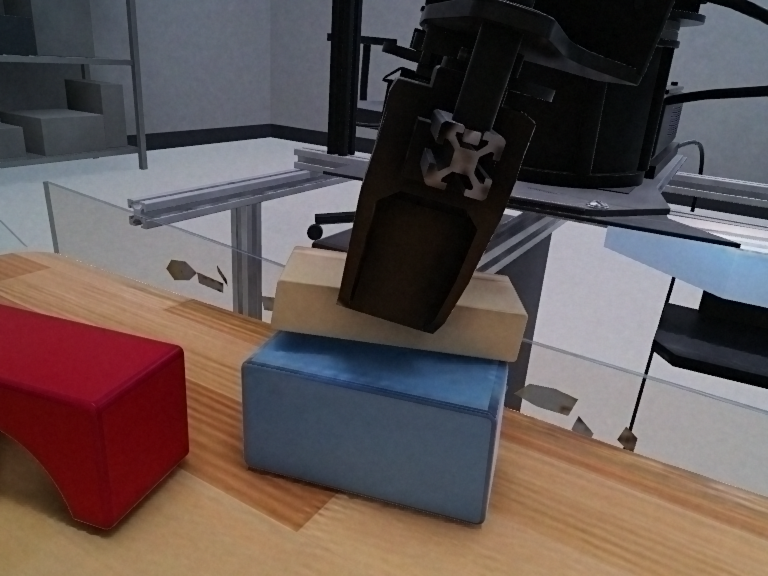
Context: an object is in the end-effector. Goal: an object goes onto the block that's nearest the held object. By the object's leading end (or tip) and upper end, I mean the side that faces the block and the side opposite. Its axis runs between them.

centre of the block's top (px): (379, 359)
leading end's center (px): (393, 323)
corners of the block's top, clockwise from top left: (239, 361), (289, 316), (509, 357), (497, 416)
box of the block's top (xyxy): [239, 316, 509, 416]
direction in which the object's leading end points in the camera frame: [-0.15, 0.92, 0.37]
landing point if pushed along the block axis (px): (392, 335)
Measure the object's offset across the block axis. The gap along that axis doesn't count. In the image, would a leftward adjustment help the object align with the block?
Yes
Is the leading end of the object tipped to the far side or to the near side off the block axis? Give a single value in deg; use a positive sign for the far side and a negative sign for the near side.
1
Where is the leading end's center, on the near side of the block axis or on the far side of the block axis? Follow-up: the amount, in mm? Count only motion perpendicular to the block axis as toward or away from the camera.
far side, 13.5 mm
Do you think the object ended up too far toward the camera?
No
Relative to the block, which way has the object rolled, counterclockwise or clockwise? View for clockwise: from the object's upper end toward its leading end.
counterclockwise
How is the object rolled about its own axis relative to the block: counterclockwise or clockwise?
counterclockwise
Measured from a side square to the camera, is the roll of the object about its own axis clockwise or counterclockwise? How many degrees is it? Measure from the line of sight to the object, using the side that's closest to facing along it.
counterclockwise, 4 deg
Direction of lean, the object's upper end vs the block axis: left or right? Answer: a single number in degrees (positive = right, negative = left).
4
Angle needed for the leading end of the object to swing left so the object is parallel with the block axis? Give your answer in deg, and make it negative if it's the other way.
-4
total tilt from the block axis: 4 deg
